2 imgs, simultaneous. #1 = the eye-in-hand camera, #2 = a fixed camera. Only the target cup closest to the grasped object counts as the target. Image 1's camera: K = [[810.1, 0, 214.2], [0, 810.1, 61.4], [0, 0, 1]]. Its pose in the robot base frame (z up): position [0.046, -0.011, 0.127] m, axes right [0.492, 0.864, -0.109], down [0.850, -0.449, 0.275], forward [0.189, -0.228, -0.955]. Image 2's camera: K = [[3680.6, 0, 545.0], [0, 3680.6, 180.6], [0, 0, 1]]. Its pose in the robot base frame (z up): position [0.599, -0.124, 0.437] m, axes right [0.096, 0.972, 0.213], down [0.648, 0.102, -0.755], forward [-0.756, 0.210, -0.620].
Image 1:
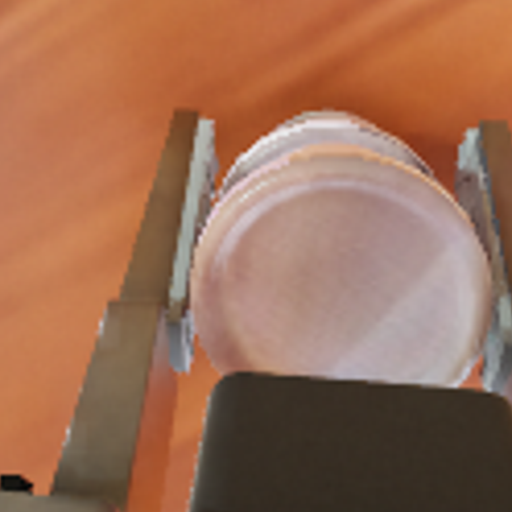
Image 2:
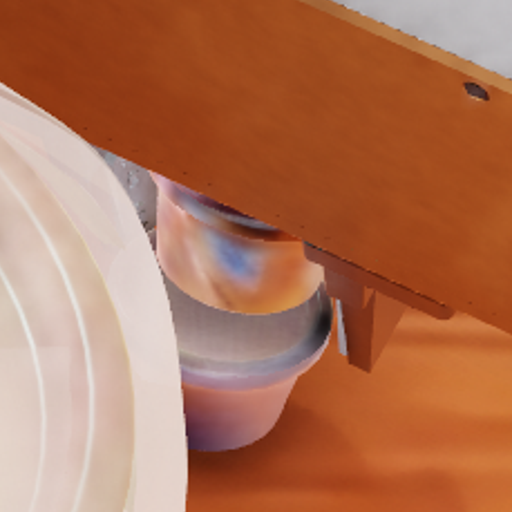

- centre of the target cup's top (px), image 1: (330, 240)
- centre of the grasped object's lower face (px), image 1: (333, 227)
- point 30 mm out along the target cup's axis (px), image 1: (336, 347)
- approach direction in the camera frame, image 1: [0.11, -0.28, 0.96]
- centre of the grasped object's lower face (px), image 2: (238, 264)
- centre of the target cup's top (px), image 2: (221, 293)
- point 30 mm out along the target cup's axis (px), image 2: (249, 166)
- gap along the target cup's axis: 4 mm
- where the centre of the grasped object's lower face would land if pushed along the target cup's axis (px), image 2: (234, 280)
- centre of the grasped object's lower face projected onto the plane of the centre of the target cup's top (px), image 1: (332, 216)

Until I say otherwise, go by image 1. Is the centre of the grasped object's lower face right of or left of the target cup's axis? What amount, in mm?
1 mm right

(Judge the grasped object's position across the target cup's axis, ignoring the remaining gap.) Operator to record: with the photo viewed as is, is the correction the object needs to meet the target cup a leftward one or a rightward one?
Leftward

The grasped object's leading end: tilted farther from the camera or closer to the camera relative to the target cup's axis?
farther

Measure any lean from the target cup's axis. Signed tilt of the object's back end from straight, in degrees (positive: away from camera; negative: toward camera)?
-4°

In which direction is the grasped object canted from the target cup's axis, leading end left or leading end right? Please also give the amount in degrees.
0°

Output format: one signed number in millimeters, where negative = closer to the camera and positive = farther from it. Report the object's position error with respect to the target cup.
-4
